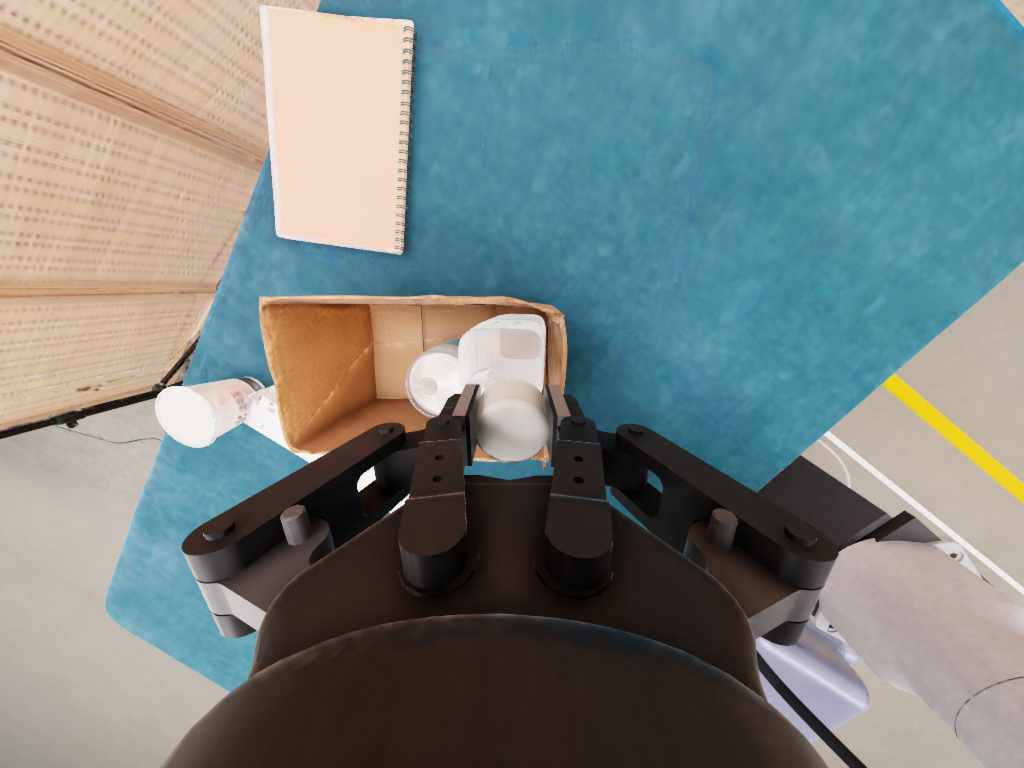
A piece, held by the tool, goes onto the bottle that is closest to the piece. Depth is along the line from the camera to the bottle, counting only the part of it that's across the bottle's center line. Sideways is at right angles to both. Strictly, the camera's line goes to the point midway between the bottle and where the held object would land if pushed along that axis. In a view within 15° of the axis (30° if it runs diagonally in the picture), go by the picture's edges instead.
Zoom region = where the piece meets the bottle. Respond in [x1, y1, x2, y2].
[430, 310, 590, 470]
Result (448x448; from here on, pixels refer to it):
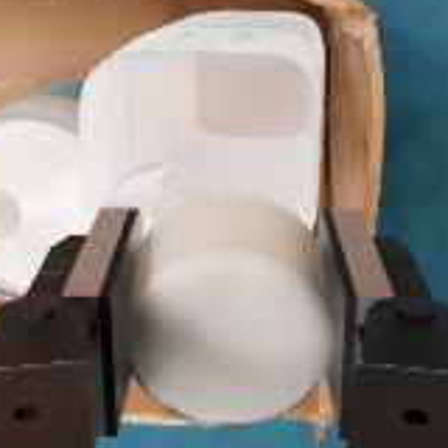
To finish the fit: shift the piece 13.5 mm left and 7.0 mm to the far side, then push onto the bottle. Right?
No. Tilt the piece's tail end 9° left and 6° to the near side, pivoting on its leading end. Then make that move, and push it straight on.
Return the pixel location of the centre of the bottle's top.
[157, 254]
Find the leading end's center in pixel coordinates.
[230, 278]
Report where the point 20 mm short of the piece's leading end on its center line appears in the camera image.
[228, 345]
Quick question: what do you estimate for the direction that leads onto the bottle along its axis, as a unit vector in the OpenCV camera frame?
[0.11, -0.28, 0.95]
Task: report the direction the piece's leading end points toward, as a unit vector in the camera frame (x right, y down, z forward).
[0.02, -0.43, 0.90]
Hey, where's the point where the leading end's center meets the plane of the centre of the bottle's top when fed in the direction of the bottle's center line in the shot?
[238, 252]
